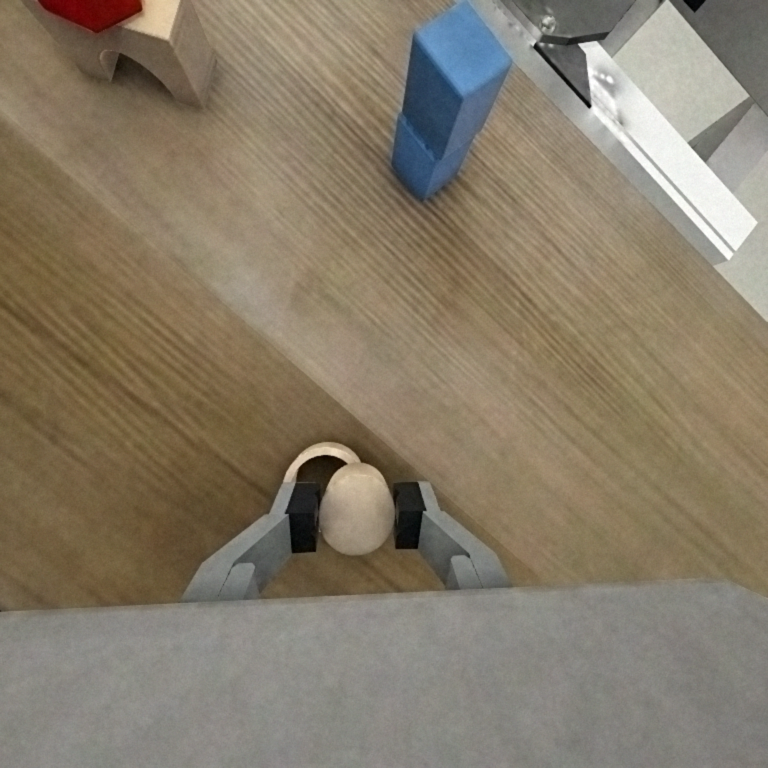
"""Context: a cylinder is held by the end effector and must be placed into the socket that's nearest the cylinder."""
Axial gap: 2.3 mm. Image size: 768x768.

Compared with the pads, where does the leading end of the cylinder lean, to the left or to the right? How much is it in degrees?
0°

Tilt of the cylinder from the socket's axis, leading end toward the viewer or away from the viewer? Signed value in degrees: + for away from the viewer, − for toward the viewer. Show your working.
Leading end at (357, 493)
20 mm back along its center line: (357, 506)
If it were straight, that would be at (357, 512)
The difference has a component of 5.0 px toward the viewer
At about 2.5 px/mm, that's 5.0 / 2.5 = 2.0 mm
Its rear end leans asin(2.0 / 20) = 6° that way, so its leading end points away from the viewer
=> 6

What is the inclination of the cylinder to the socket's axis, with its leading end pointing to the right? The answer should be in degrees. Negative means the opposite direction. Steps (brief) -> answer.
Leading end at (357, 493)
20 mm back along its center line: (357, 506)
If it were straight, that would be at (357, 512)
The difference has a component of 1.0 px to the left
At about 2.45 px/mm, that's 1.0 / 2.45 = 0.4 mm
Its rear end leans asin(0.4 / 20) = 1° that way, so its leading end points to the right
=> 1

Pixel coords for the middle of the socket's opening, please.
(324, 489)

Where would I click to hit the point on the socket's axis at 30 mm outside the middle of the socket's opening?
(314, 519)

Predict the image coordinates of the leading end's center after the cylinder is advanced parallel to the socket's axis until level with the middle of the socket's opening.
(357, 491)

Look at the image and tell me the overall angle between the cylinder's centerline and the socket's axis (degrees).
6°
